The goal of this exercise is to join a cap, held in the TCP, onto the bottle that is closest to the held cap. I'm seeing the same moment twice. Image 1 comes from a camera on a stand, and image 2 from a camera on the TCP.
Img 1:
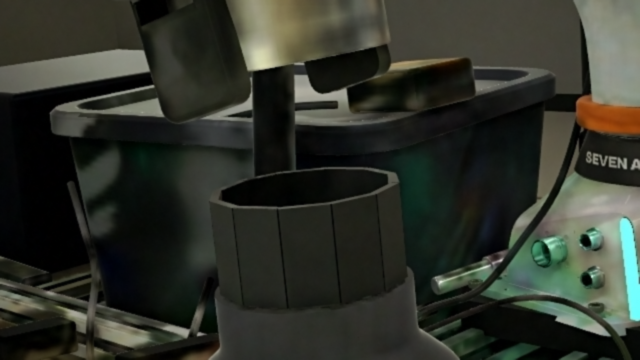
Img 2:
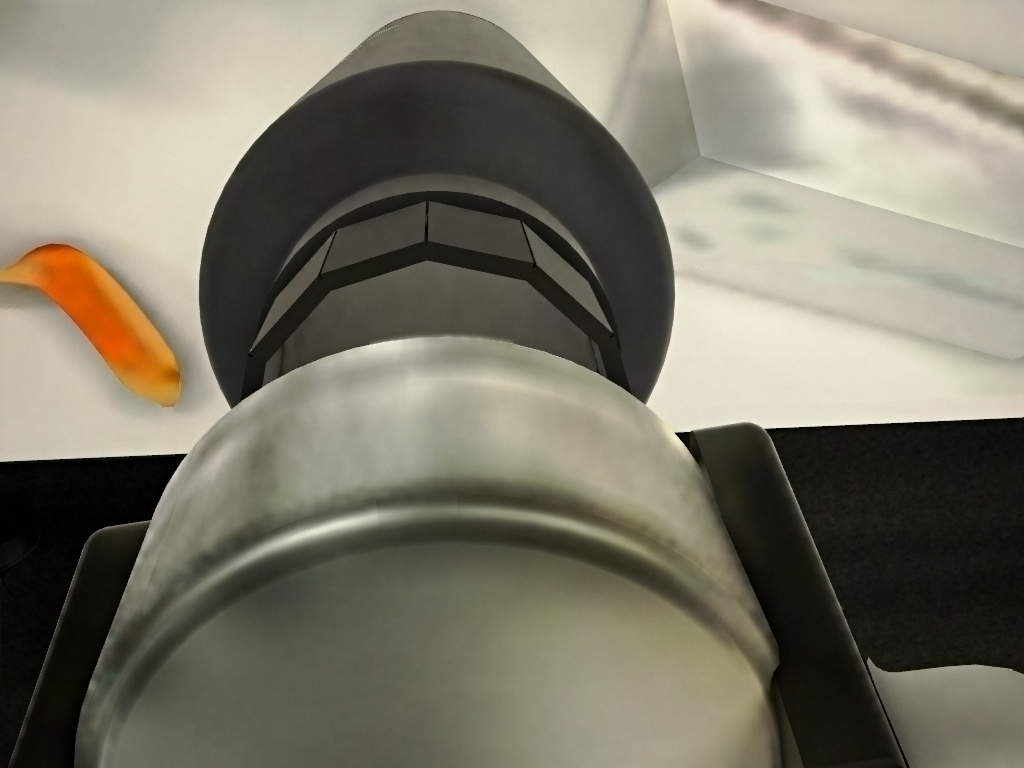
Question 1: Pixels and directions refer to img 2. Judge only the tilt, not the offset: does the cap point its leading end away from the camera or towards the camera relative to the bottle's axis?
towards

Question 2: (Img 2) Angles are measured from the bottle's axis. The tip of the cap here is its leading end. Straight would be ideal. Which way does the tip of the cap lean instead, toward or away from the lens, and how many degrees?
Toward the lens, 6°

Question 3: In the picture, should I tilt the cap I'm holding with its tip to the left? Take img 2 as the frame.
No

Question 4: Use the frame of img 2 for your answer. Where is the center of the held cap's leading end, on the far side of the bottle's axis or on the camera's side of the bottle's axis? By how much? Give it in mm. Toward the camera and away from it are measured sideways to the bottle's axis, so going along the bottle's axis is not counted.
3 mm to the far side

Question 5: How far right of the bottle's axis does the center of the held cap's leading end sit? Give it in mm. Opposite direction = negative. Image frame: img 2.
0
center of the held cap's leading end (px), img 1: (282, 63)
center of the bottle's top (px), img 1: (304, 185)
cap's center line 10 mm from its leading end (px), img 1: (273, 19)
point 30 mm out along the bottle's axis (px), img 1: (291, 54)
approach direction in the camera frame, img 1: [0.09, 0.98, 0.18]
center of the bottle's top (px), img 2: (438, 443)
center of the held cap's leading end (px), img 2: (440, 601)
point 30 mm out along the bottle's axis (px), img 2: (435, 580)
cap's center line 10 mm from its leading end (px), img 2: (443, 678)
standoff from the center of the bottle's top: 28 mm
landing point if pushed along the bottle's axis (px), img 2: (442, 469)
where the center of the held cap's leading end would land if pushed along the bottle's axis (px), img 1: (294, 185)
